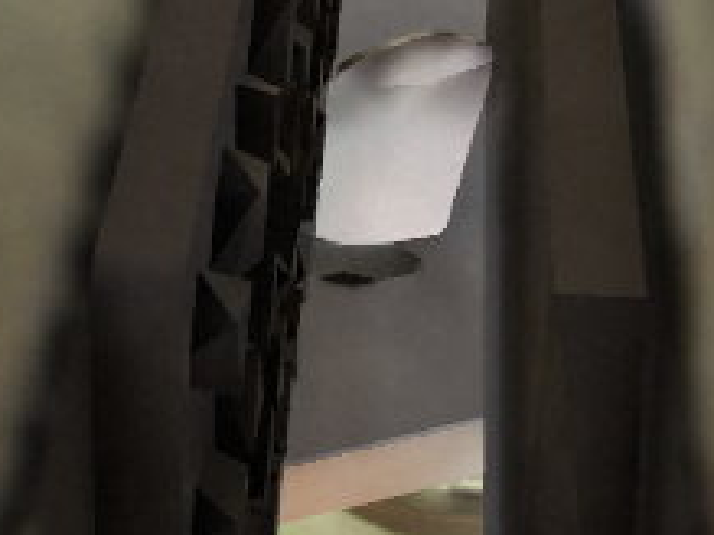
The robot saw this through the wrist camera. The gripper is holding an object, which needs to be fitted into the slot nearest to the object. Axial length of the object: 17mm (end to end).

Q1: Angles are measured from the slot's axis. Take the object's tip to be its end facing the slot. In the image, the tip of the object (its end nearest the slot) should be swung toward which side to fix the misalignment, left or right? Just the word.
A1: right
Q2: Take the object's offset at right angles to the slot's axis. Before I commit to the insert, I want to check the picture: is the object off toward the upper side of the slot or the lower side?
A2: It's off toward the lower side in the picture.
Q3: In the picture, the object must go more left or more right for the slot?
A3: More right
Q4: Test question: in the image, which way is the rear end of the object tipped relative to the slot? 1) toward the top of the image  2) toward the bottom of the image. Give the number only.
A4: 1
